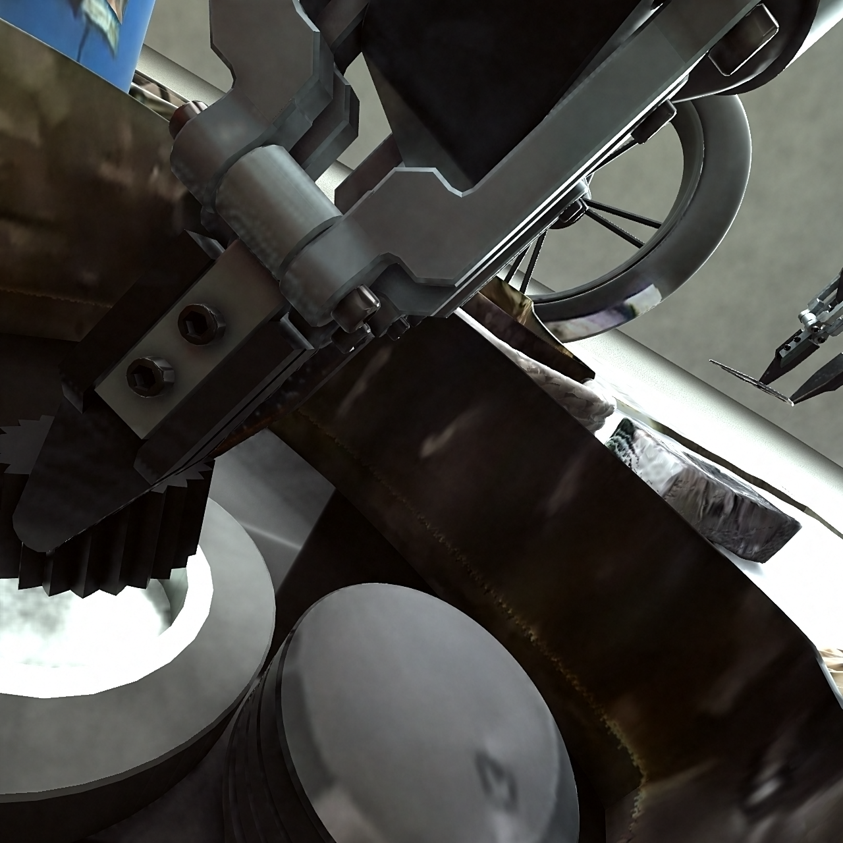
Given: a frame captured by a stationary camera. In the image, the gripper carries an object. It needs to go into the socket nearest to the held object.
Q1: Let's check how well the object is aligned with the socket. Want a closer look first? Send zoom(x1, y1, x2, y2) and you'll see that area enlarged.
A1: zoom(0, 400, 360, 760)
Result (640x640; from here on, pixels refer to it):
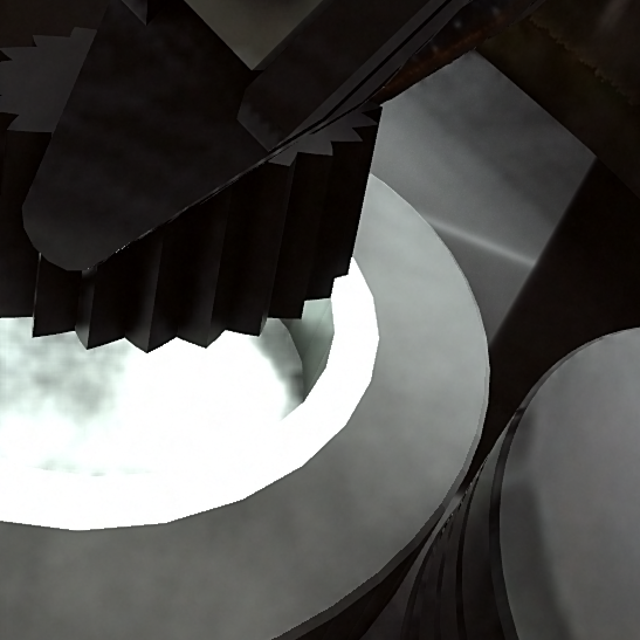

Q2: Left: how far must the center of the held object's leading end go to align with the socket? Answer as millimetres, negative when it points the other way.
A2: 0.9

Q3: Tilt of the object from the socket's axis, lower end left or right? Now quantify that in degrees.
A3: 10° right

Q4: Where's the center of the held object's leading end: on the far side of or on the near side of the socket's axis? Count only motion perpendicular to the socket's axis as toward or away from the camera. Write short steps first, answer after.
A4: Lower end at x=173, y=246, socket at x=141, y=309
Gap along the axis ≈ 6.9 mm
Pushed straight in, it lands at x=157, y=287
Its miss has a component of 24.3 px to the far side
Scale that way ≈ 6.67 px/mm
Offset = 24.3 / 6.67 = 3.6 mm
=> far side

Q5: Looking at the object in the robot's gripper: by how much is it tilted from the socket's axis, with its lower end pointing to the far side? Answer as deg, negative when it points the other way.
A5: -11
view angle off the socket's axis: 43°
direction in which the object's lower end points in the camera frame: [-0.28, 0.92, 0.25]
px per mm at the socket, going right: 9.8
